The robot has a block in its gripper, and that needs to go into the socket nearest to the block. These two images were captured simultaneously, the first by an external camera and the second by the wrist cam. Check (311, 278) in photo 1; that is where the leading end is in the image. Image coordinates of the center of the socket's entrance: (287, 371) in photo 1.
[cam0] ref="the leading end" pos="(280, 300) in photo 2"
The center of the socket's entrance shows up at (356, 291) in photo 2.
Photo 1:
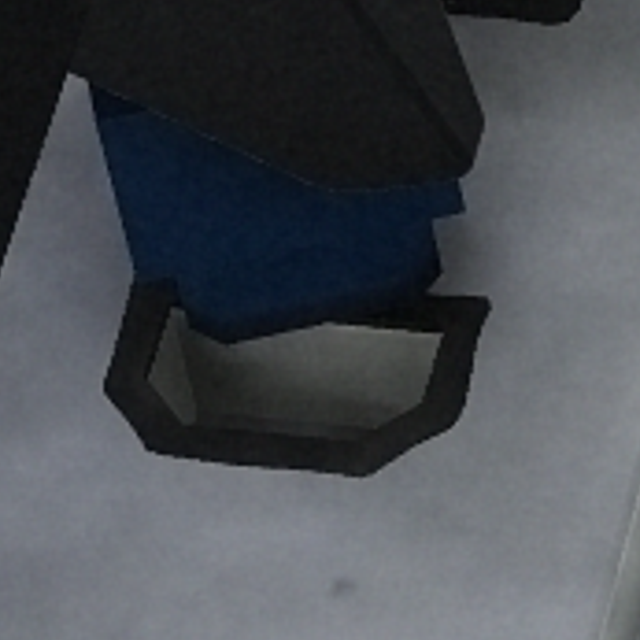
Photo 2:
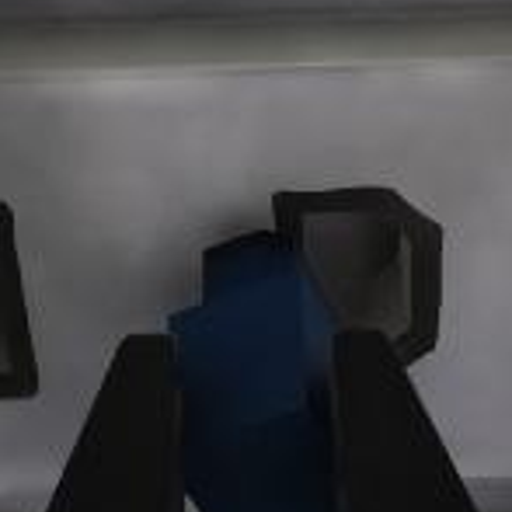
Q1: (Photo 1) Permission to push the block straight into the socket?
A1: Not yet. Shift the block 3 mm left and 6 mm toward the camera. Then push it straight in.
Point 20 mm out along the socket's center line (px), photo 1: (238, 167)
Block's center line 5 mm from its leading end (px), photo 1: (299, 228)
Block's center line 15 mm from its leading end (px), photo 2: (286, 418)
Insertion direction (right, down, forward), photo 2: [0.00, -0.52, 0.85]
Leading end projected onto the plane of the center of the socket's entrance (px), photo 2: (280, 294)
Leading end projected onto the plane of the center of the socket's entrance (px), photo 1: (313, 286)

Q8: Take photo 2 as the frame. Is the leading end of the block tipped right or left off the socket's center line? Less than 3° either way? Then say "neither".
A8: neither
